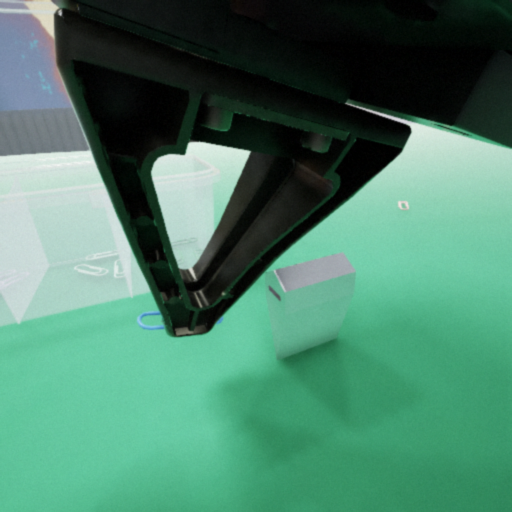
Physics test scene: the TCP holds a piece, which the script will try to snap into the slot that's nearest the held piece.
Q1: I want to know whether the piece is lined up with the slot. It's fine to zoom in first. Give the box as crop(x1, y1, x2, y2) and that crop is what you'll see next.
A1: crop(80, 220, 320, 460)
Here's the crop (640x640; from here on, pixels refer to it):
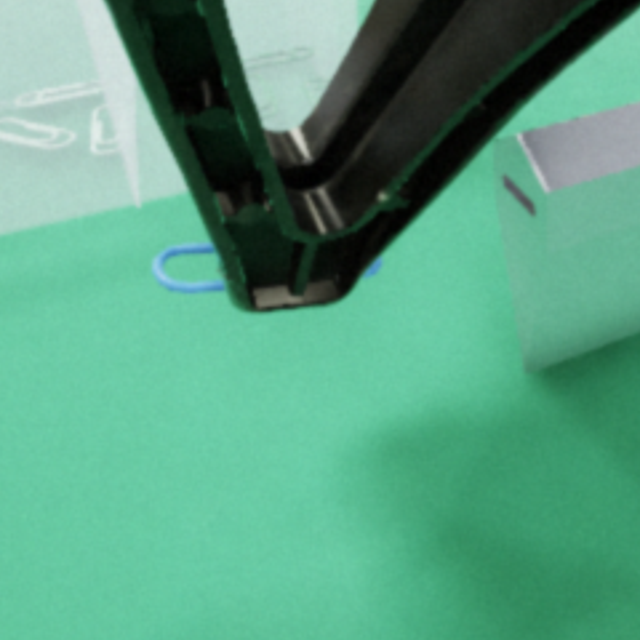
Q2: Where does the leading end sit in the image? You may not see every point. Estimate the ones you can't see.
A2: (381,252)
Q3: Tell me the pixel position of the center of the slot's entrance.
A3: (518,194)
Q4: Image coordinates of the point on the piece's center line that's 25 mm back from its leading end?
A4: (182,264)
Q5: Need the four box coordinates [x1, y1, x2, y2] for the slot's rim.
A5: [502, 173, 535, 217]
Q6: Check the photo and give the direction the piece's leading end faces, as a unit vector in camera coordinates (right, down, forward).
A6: [0.85, 0.05, 0.52]
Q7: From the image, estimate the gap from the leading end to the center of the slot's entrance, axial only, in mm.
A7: 19.5 mm
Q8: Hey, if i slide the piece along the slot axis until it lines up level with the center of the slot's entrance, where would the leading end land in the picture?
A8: (514,213)
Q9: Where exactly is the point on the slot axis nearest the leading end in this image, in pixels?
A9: (381,234)
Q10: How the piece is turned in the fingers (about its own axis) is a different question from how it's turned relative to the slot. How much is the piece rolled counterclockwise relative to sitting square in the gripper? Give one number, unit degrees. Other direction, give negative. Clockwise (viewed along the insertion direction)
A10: -1
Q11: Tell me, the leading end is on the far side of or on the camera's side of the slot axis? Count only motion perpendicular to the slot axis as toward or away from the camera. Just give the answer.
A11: Far side
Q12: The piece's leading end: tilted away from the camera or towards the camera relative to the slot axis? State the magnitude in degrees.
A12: Away, 14°
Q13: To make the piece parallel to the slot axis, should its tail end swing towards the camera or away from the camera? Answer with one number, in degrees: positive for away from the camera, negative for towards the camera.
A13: 14
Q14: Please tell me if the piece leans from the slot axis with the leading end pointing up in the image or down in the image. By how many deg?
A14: Down, 12°
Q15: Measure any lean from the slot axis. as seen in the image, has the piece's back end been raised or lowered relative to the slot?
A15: it's been raised.
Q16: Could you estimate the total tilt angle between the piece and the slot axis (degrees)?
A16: 19°
